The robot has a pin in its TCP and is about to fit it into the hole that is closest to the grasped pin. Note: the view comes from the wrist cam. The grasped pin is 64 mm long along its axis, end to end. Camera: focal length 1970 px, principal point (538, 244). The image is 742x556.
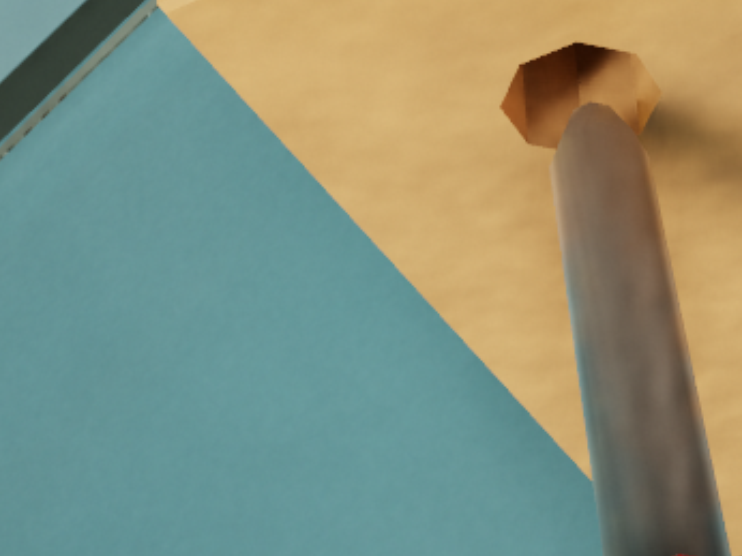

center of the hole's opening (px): (581, 100)
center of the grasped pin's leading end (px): (591, 119)
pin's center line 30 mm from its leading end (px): (660, 519)
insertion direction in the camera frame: [-0.06, -0.77, 0.64]
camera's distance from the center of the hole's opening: 11.0 cm
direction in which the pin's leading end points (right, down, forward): [-0.08, -0.63, 0.77]
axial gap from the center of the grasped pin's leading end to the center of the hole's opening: 2 mm
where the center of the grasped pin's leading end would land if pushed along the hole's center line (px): (589, 99)
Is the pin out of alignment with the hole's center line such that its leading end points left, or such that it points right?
left
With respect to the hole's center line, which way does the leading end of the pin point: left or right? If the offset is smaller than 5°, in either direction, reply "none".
none
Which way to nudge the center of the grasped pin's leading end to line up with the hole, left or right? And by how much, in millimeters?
0 mm
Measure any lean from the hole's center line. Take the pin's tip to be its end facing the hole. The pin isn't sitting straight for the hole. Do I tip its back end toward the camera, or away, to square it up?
Away
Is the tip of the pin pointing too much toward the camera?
No
